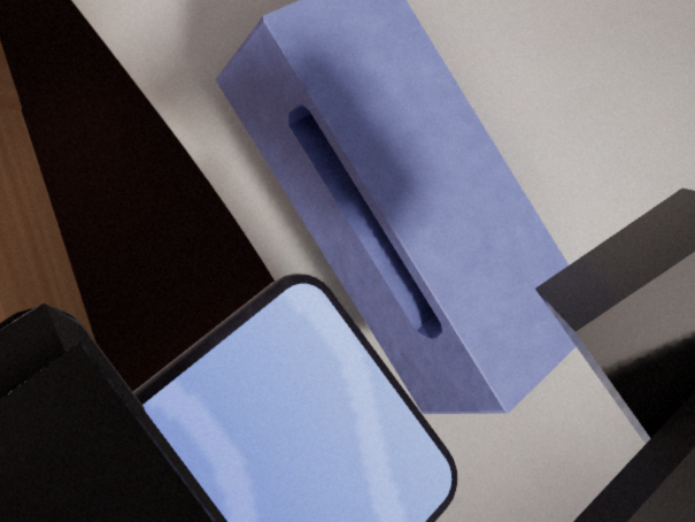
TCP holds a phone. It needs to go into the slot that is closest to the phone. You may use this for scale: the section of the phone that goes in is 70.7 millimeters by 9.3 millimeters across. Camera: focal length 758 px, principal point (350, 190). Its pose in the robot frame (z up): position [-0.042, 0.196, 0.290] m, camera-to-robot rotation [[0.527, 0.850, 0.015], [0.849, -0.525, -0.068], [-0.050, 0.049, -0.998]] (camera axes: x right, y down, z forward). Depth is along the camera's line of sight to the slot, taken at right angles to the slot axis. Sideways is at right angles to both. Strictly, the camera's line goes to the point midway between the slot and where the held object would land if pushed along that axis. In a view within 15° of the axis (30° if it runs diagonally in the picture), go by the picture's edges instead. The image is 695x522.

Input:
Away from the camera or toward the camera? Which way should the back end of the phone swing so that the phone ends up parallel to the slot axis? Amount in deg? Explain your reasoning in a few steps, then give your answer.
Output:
Leading end at (387, 370)
30 mm back along its center line: (299, 452)
If it were straight, that would be at (296, 445)
The difference has a component of 2.6 px away from the camera
At about 1.33 px/mm, that's 2.6 / 1.33 = 2.0 mm
Its back end leans asin(2.0 / 30) = 4° that way, so its leading end points toward the camera
=> Toward, 4 degrees

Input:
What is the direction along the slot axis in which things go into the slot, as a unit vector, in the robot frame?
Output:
[0.00, 0.82, -0.57]

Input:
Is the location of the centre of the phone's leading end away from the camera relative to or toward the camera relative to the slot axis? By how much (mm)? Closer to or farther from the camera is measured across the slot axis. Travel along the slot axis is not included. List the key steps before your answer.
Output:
Leading end at (387, 370), slot at (364, 223)
Gap along the axis ≈ 22.9 mm
Pushed straight in, it lands at (447, 320)
Its miss has a component of 9.2 px toward the camera
Scale that way ≈ 1.87 px/mm
Offset = 9.2 / 1.87 = 4.9 mm
=> Toward, 4.9 mm

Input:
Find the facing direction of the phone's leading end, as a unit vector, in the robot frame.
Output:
[-0.07, 0.85, -0.52]

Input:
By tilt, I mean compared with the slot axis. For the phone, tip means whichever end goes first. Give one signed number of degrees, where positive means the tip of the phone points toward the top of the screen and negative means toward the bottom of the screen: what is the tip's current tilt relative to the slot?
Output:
4

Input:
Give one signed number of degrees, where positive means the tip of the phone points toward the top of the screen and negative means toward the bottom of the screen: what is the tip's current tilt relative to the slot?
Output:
4

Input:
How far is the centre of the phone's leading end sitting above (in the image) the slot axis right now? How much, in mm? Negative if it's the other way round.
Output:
-34.5

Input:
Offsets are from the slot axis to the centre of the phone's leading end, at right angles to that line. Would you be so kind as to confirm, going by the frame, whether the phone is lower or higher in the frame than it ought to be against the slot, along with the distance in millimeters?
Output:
Lower, 34.5 mm
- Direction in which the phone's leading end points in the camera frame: [0.71, -0.53, 0.46]
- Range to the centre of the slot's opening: 21.2 cm
